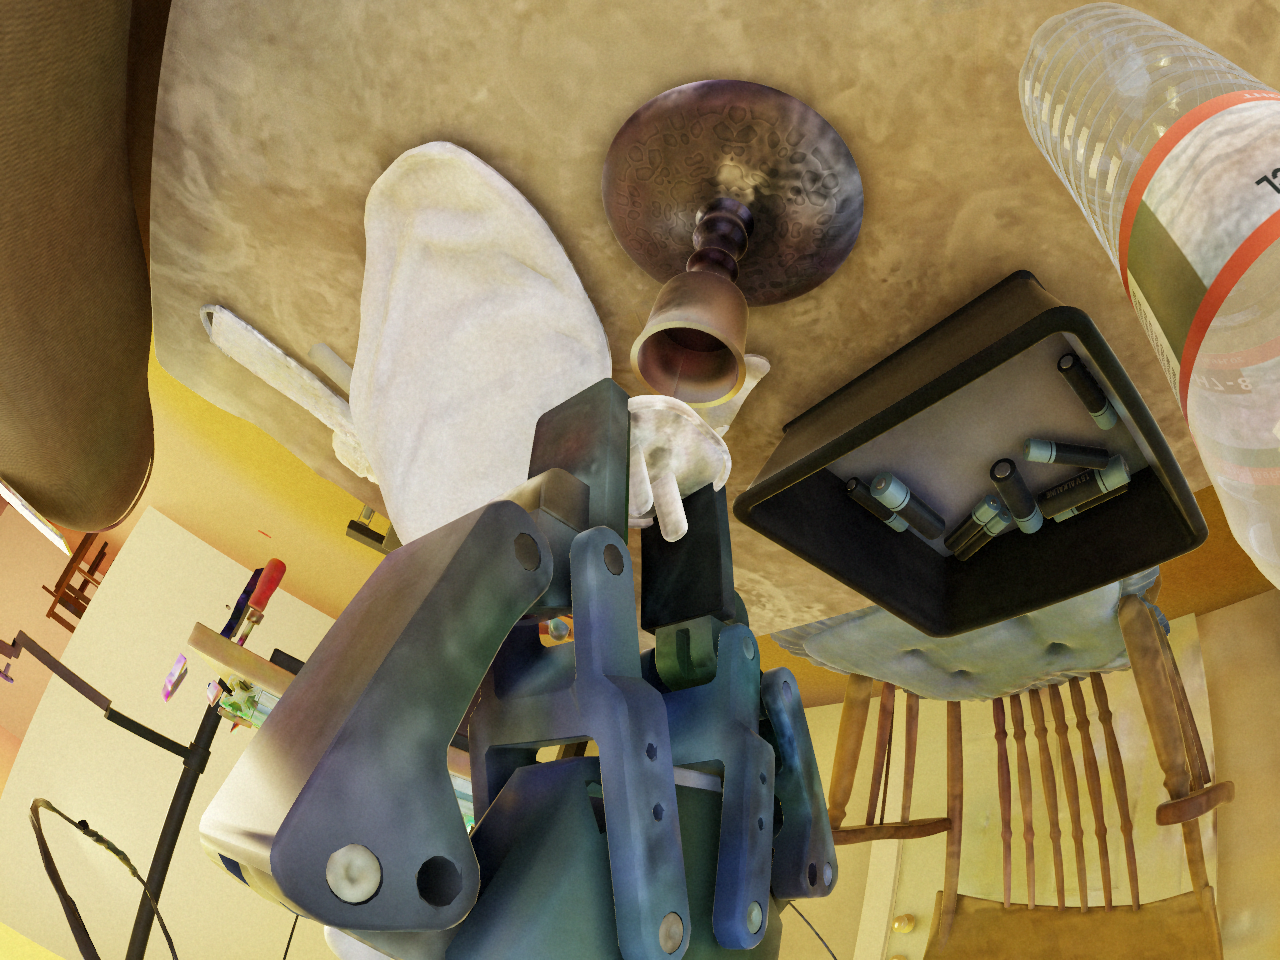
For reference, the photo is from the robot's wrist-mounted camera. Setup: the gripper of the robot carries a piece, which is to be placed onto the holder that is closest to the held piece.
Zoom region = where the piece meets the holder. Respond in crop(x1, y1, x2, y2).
crop(410, 230, 770, 590)
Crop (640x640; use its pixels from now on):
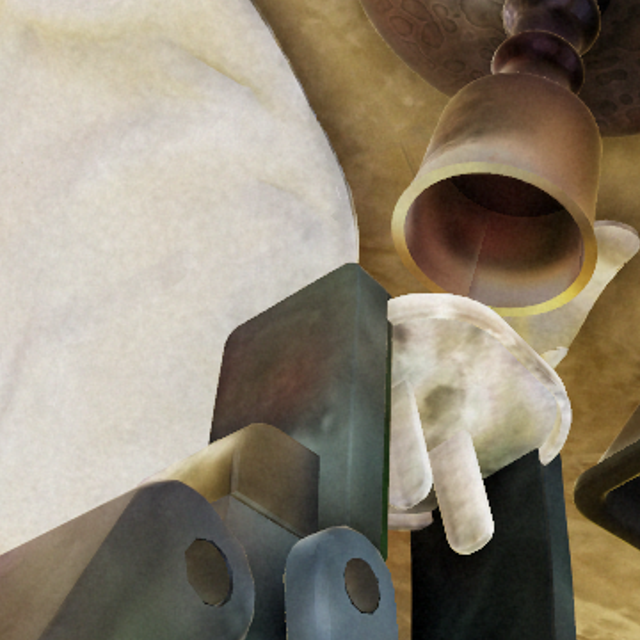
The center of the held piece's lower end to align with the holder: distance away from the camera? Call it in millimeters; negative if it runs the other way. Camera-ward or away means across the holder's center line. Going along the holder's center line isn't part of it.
-5.1
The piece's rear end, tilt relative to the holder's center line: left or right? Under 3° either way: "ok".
Right
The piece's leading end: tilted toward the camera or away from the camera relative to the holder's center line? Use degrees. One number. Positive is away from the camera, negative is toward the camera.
10.8
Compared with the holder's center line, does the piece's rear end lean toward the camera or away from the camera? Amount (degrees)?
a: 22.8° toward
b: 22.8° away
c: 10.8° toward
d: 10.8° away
c
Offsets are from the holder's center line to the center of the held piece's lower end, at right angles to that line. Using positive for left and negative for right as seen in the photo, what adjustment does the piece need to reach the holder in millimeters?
-3.6 mm
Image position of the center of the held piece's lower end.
(417, 412)
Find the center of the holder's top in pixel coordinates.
(493, 244)
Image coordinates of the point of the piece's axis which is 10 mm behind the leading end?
(430, 469)
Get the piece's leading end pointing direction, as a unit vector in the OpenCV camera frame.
[-0.16, -0.72, 0.67]
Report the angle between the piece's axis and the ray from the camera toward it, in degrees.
46.0°
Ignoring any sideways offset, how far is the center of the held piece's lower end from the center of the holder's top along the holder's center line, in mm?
28.5 mm
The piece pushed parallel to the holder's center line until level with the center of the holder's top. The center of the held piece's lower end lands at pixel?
(461, 261)
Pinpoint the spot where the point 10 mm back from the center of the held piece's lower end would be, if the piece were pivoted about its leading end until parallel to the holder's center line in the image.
(399, 474)
